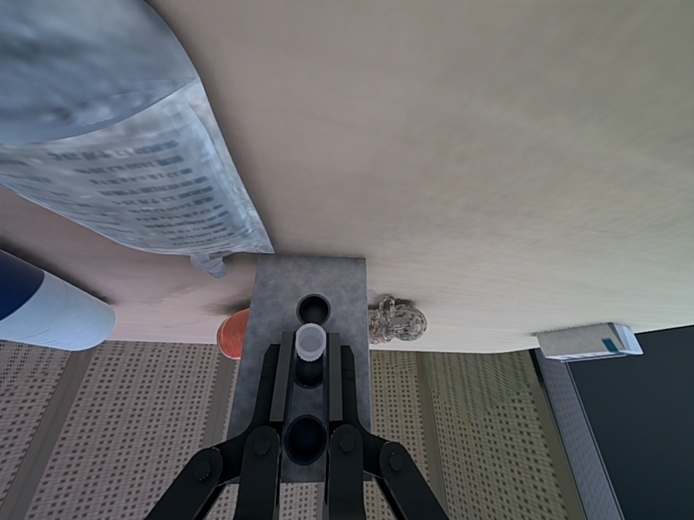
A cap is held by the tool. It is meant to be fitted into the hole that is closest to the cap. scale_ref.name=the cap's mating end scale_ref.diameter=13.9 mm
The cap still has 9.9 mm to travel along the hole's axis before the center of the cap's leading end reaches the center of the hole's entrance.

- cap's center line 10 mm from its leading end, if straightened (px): (309, 344)
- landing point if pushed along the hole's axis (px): (311, 350)
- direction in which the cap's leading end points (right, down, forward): [-0.14, 0.53, 0.84]
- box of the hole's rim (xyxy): [293, 350, 326, 386]
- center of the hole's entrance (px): (310, 367)

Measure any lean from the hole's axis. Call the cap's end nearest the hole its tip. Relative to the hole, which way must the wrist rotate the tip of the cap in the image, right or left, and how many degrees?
Right, 3 degrees

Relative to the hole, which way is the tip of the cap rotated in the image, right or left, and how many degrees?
Left, 3 degrees

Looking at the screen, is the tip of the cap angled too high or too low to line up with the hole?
Too low
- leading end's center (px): (310, 347)
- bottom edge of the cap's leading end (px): (309, 361)

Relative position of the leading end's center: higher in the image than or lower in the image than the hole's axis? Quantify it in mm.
higher, 9.2 mm

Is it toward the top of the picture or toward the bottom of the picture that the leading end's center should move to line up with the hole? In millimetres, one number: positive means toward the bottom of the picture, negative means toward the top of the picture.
9.2
